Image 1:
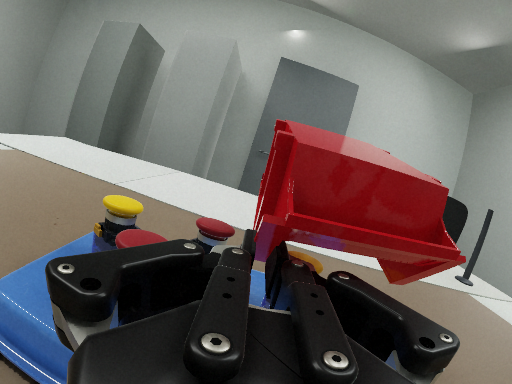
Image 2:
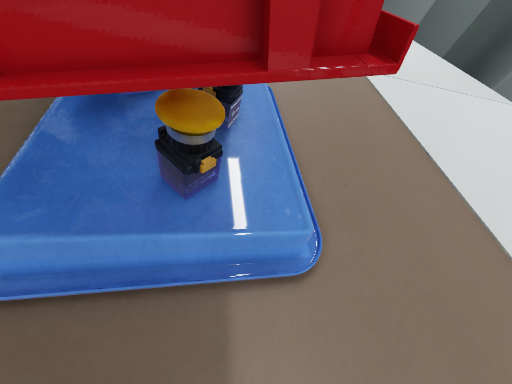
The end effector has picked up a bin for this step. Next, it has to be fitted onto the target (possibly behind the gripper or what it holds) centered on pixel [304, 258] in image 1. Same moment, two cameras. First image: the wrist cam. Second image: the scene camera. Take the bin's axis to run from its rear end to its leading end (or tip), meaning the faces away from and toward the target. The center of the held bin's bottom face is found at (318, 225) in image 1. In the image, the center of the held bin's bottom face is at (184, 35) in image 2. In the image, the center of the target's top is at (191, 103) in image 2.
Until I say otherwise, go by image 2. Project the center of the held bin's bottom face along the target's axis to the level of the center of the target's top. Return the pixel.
(185, 102)

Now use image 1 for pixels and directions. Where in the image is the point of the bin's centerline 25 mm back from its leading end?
(327, 199)

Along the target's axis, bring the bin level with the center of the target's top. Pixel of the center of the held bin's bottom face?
(304, 259)

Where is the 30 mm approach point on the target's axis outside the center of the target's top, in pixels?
(316, 228)

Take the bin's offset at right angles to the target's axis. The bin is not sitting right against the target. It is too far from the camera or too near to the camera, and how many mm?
Too near to the camera, by 3 mm.

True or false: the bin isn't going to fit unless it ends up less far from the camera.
False

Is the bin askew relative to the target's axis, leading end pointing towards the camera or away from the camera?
away

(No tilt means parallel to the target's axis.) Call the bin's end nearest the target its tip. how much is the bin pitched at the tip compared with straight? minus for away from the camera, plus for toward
-14.2°

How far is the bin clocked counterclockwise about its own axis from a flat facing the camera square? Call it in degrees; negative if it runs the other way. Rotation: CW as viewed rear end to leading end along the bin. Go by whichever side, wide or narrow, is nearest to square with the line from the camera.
17.3

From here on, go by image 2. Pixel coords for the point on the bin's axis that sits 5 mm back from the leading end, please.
(181, 21)

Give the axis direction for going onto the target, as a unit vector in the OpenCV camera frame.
[-0.24, 0.59, 0.77]

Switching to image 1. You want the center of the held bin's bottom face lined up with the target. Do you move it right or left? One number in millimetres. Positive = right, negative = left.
-1

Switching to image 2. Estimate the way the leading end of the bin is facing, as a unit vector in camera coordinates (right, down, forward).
[0.00, 0.64, 0.77]

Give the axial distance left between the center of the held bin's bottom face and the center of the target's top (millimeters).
34 mm

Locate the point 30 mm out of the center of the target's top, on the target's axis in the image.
(191, 45)
